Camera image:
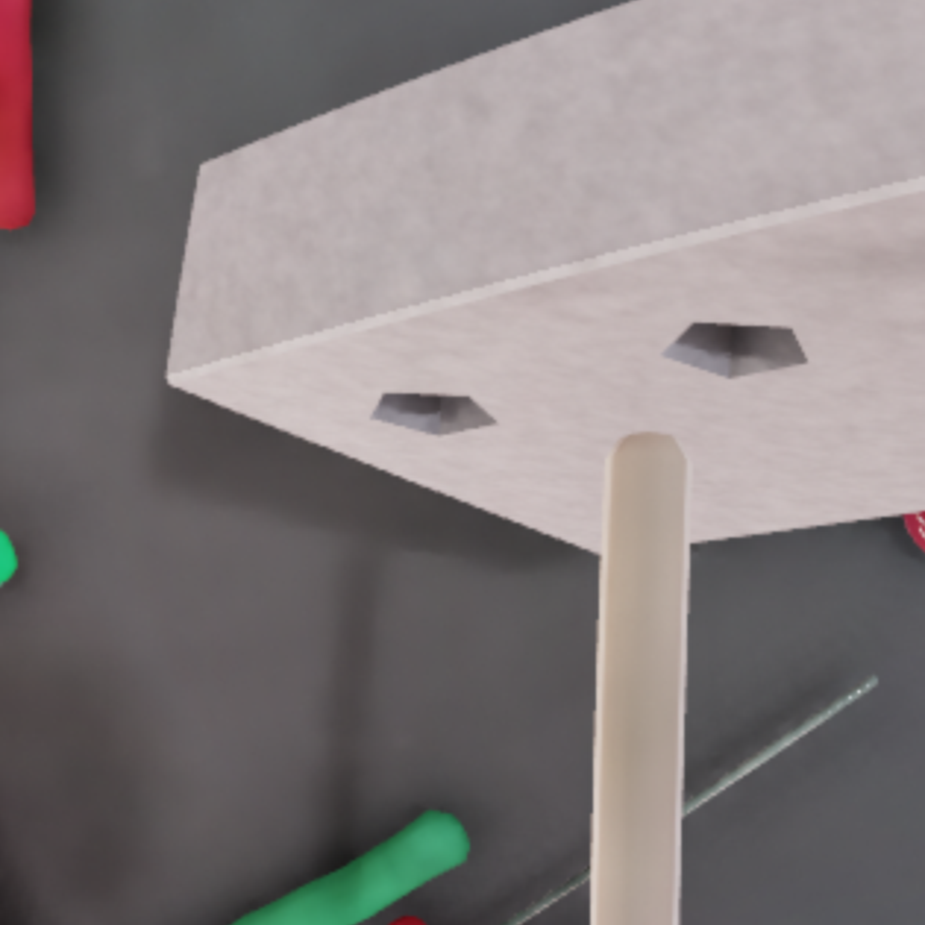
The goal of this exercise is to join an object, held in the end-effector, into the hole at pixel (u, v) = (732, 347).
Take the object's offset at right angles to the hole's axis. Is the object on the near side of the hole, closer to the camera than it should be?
Yes
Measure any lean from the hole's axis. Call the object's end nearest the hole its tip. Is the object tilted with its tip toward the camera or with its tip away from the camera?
It's tilted 9.1° with its tip toward the camera.
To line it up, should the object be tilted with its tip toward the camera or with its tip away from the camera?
Tilt it 9.1° with its tip away from the camera.
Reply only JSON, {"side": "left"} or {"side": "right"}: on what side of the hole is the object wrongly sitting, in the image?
{"side": "left"}
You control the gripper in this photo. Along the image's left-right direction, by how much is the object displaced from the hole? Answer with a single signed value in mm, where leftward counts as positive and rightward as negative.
+4.7 mm
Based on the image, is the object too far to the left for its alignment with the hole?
Yes
